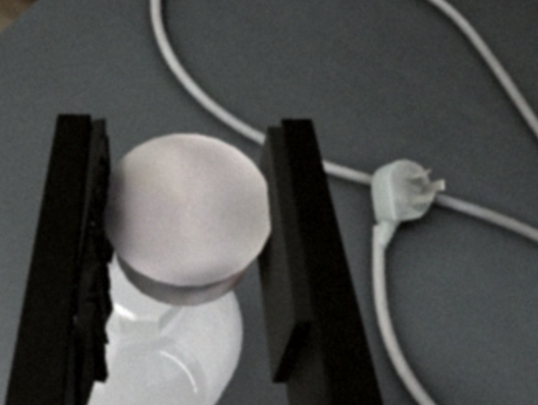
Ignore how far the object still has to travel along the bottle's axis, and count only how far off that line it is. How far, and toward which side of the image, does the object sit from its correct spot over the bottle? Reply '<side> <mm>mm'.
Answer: right 11.0mm
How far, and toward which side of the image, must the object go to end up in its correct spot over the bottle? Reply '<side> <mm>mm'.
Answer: left 11.0mm
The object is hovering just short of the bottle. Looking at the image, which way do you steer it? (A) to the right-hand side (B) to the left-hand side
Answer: B
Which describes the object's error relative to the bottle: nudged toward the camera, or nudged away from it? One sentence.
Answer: It's nudged toward the camera.
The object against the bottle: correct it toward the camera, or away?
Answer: away
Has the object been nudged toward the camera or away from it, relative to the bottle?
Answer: Toward it
